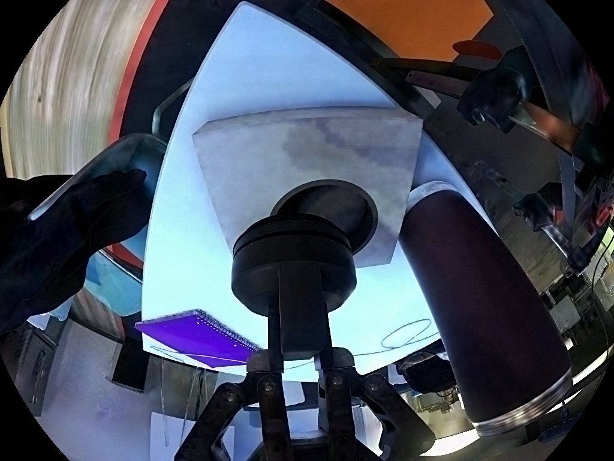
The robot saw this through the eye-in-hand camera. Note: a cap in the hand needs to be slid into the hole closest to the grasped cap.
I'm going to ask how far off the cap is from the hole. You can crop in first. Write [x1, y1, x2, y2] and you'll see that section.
[130, 80, 420, 370]
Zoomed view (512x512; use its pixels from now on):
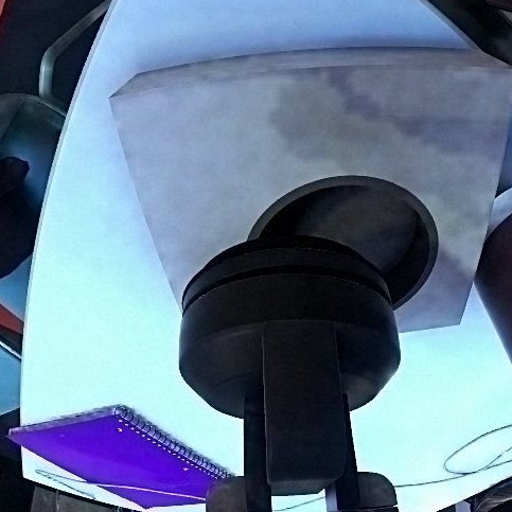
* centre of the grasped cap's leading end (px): [286, 295]
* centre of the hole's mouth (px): [343, 263]
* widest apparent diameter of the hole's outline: 179 px
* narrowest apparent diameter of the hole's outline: 135 px
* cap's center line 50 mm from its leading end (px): [294, 423]
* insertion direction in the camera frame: [-0.09, -0.66, 0.75]
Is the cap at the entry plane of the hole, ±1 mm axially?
no
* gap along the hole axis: 25.0 mm
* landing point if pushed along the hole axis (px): [283, 254]
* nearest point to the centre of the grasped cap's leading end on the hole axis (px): [352, 304]
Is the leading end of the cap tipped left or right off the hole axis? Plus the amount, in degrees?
right, 1°
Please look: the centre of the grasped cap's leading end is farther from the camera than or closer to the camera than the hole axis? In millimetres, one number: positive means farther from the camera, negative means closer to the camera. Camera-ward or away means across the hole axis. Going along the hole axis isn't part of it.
-10.0
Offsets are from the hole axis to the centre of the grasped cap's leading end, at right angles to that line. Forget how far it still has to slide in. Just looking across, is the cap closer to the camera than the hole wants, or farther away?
closer
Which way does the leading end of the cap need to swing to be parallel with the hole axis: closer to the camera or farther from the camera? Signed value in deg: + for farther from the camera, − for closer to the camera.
11
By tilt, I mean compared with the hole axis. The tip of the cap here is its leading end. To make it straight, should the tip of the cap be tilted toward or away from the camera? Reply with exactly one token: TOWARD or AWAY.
AWAY
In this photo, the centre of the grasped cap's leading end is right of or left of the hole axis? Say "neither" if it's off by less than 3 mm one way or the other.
left
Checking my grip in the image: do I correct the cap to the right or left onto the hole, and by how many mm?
Right, 25.2 mm
